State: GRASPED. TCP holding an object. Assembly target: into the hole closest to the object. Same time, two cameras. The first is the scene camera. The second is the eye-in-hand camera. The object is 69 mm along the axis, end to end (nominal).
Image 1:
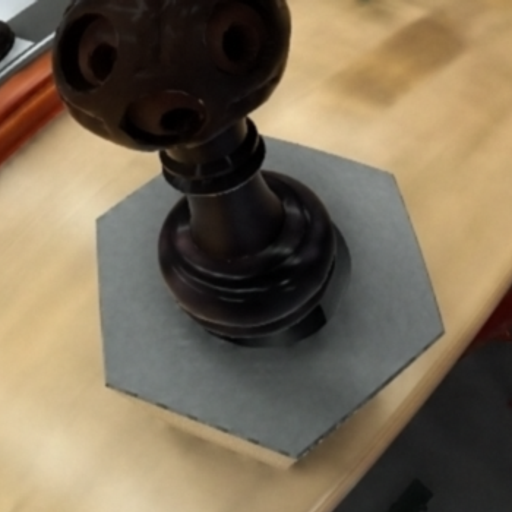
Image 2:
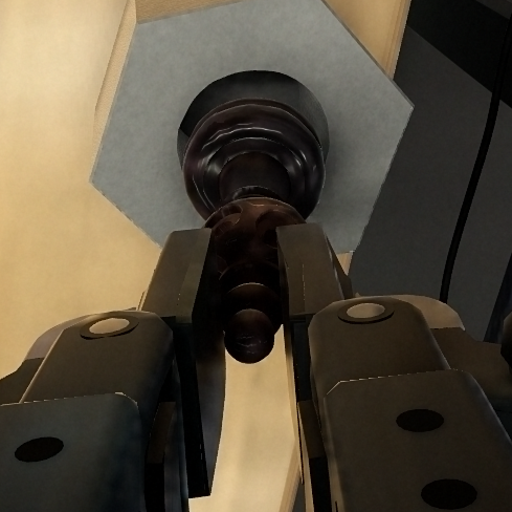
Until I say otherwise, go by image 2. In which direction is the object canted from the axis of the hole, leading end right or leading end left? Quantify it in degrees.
Right, 8°

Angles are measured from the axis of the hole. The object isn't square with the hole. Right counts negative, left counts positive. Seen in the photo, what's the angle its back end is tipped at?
8°

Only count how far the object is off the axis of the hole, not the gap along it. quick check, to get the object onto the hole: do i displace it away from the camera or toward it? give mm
toward the camera, 2 mm

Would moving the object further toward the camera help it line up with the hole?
Yes
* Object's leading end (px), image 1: [251, 263]
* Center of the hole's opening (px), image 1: [261, 262]
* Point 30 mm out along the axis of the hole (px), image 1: [255, 149]
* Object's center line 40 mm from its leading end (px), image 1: [181, 69]
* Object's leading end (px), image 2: [254, 160]
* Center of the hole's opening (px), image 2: [254, 144]
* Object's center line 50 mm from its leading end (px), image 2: [252, 281]
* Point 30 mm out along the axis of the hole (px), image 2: [276, 201]
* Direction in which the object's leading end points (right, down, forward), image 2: [-0.02, -0.37, 0.93]
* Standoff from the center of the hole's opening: 3 mm
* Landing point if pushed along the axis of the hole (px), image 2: [252, 155]
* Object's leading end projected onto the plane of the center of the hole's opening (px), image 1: [252, 271]

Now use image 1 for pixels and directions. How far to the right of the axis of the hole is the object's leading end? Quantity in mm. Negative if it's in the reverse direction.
-2

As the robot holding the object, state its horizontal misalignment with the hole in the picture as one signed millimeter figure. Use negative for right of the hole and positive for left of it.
+2 mm
